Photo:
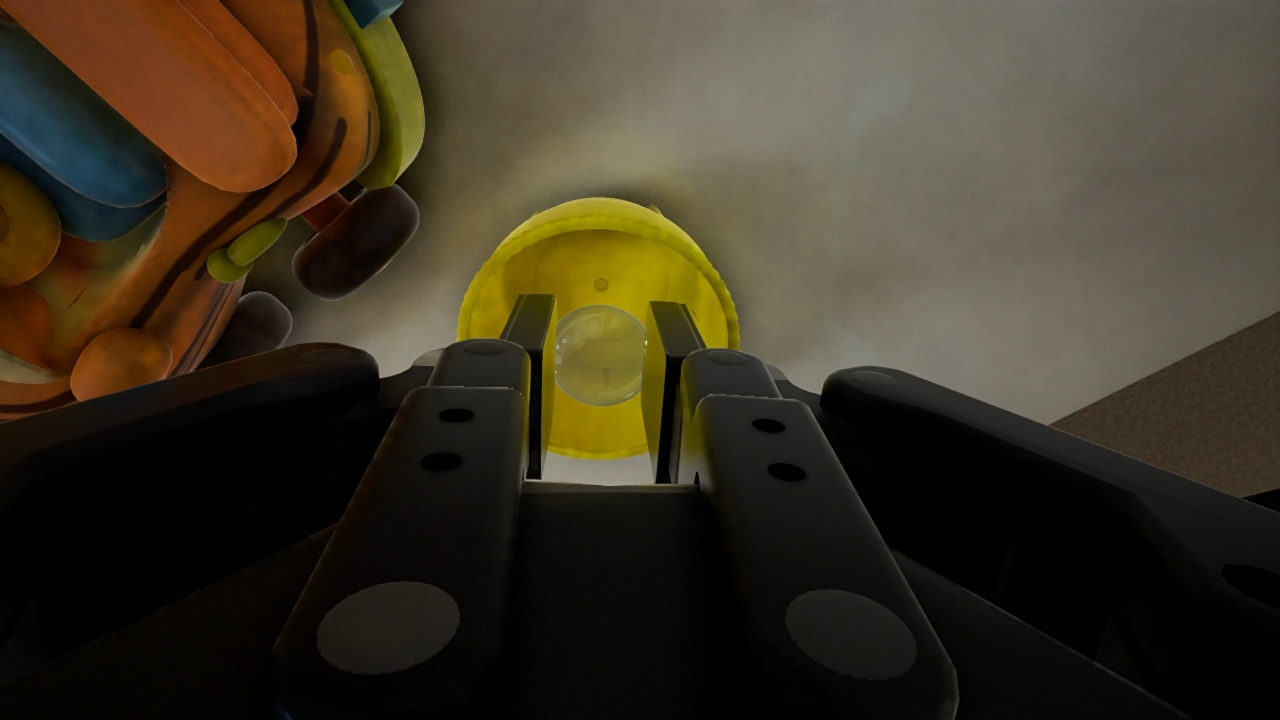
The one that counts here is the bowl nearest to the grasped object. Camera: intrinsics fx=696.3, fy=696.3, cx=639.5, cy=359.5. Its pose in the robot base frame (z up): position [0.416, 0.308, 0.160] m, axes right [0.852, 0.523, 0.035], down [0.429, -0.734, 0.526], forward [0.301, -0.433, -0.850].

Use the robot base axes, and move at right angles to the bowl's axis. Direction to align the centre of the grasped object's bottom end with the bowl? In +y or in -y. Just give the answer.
-y
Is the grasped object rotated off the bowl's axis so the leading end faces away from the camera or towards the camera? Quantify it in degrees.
away, 7°
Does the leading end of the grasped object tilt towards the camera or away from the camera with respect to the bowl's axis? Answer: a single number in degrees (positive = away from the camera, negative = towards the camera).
7
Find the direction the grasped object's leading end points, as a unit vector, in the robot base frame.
[0.05, -0.11, -0.99]
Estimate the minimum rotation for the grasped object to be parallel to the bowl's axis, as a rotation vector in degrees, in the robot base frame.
[6, 3, 0]
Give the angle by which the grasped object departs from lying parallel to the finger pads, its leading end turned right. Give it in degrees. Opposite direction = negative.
0
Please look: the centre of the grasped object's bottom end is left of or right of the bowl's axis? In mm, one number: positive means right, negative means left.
0.3
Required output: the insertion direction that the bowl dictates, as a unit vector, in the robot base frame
[0.00, 0.00, -1.00]
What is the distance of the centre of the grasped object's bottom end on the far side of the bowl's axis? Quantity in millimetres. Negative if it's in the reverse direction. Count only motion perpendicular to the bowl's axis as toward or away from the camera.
-2.9
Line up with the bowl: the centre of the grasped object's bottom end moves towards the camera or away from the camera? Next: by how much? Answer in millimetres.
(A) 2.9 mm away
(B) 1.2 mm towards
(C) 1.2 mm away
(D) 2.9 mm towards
A
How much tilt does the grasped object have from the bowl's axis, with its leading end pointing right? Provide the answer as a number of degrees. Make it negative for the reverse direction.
0
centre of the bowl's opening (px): (599, 352)
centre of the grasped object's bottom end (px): (601, 351)
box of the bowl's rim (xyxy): [468, 229, 727, 453]
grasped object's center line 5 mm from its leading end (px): (601, 362)
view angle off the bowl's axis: 31°
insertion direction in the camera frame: [-0.04, -0.53, 0.85]
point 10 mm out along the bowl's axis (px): (598, 378)
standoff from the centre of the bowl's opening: 4.4 mm
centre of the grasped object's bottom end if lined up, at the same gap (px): (599, 363)
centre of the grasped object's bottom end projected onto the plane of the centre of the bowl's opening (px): (601, 340)
